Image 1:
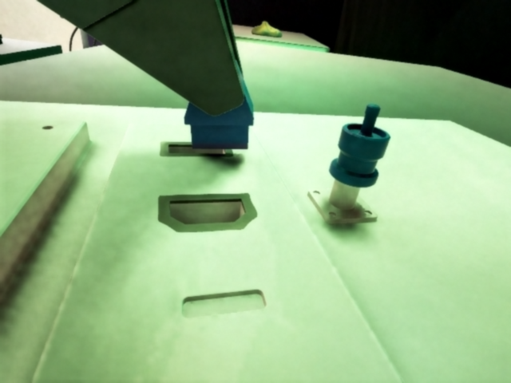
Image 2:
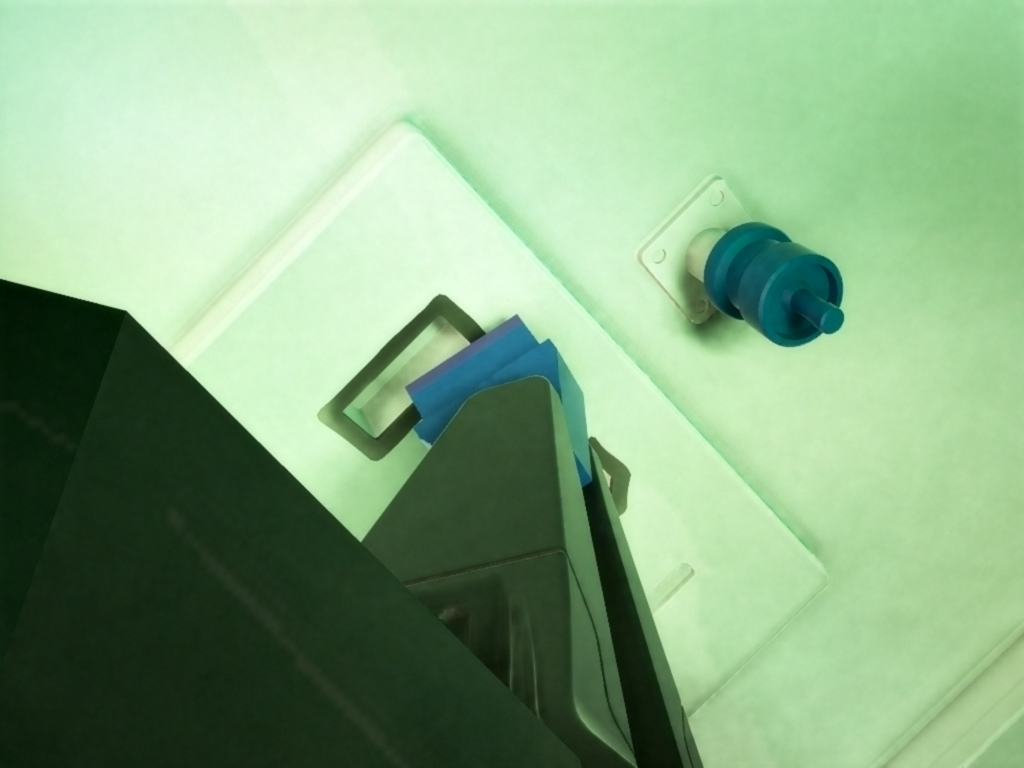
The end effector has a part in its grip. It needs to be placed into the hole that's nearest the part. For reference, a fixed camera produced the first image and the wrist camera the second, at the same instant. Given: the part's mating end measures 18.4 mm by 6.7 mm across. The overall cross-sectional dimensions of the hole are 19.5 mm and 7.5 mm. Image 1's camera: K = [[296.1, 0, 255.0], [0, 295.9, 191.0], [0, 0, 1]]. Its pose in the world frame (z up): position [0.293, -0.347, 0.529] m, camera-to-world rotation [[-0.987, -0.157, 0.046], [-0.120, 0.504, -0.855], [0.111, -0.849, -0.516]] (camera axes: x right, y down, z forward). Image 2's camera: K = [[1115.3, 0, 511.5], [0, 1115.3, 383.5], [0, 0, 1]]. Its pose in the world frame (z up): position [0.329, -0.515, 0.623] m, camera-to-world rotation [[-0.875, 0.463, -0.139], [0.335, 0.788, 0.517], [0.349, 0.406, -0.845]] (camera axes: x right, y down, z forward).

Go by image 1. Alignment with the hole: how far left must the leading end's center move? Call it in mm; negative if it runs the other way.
8.0
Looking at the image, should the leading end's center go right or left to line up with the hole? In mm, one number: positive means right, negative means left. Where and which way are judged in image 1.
-8.0
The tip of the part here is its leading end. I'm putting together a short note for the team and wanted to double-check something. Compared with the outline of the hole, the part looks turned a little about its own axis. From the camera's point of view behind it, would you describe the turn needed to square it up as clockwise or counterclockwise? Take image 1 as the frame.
Counterclockwise
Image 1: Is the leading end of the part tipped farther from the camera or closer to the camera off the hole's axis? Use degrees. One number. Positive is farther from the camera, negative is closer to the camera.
10
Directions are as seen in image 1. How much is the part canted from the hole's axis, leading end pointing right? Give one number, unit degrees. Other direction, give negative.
5
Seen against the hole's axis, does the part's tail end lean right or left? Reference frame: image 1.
left
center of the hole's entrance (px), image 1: (197, 149)
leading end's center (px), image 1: (220, 143)
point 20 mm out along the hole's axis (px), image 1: (197, 90)
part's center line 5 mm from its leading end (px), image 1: (220, 130)
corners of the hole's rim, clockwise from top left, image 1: (168, 144), (223, 145), (226, 153), (167, 153)
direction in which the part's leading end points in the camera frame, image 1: [-0.04, 0.75, 0.66]
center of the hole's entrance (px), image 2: (408, 379)
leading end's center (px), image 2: (471, 365)
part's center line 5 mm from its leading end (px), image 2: (483, 385)
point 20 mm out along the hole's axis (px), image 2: (451, 443)
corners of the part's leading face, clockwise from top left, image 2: (404, 387), (516, 312), (536, 344), (427, 416)
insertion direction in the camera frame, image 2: [-0.35, -0.41, 0.84]
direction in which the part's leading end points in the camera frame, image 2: [-0.36, -0.56, 0.74]
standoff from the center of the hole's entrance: 3.6 mm
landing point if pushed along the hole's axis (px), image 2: (463, 355)
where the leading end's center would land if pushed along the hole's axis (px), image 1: (220, 153)
